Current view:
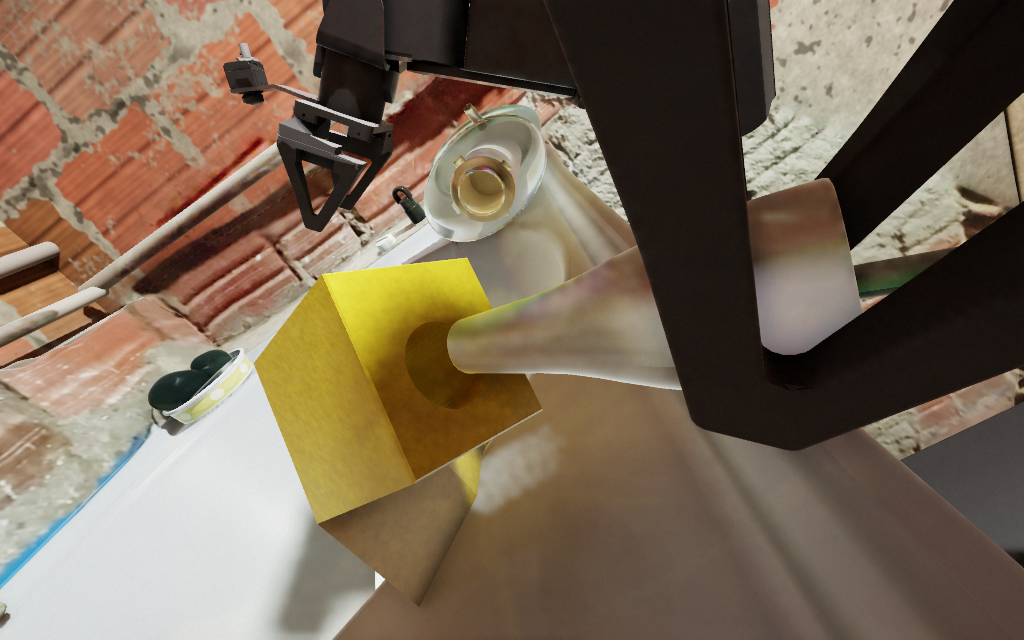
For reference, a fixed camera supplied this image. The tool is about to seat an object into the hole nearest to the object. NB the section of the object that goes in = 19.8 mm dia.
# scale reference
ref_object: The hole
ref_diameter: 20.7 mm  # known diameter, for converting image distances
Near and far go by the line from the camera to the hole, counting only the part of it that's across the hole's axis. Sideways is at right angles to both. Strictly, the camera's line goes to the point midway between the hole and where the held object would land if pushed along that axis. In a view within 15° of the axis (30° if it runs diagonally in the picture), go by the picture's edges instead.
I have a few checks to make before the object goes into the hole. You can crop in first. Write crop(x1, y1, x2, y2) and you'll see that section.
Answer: crop(330, 40, 840, 550)
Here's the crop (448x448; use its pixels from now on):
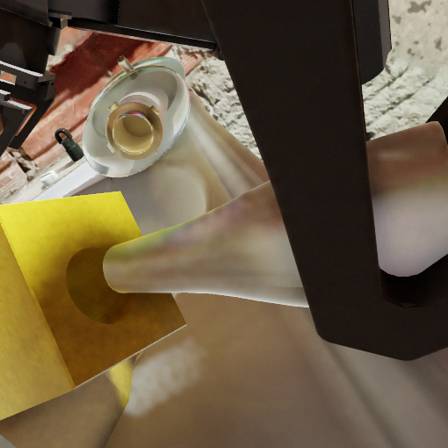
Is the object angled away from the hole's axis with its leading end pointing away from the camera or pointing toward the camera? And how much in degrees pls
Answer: toward, 3°
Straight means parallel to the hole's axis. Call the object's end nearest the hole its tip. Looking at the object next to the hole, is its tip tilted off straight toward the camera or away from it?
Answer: Its tip is tilted off toward the camera.
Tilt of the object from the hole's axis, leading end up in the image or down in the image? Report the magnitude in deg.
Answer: up, 19°
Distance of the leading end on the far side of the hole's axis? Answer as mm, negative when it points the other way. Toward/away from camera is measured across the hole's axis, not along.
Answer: 3.1
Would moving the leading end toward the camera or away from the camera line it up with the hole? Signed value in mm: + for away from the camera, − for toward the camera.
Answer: -3.1
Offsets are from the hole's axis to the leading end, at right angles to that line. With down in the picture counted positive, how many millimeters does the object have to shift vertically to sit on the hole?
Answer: 0.9 mm
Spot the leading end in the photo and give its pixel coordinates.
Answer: [118, 269]
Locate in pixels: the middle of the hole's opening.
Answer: [102, 284]
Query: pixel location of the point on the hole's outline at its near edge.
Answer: [74, 303]
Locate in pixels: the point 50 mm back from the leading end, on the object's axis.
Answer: [326, 235]
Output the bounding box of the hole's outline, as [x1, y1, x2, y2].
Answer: [66, 247, 135, 324]
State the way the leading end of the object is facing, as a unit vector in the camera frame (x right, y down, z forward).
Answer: [-0.82, 0.16, 0.56]
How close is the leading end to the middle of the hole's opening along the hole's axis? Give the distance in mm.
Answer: 4.5 mm
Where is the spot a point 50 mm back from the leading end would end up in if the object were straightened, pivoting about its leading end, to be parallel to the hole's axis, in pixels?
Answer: [284, 154]
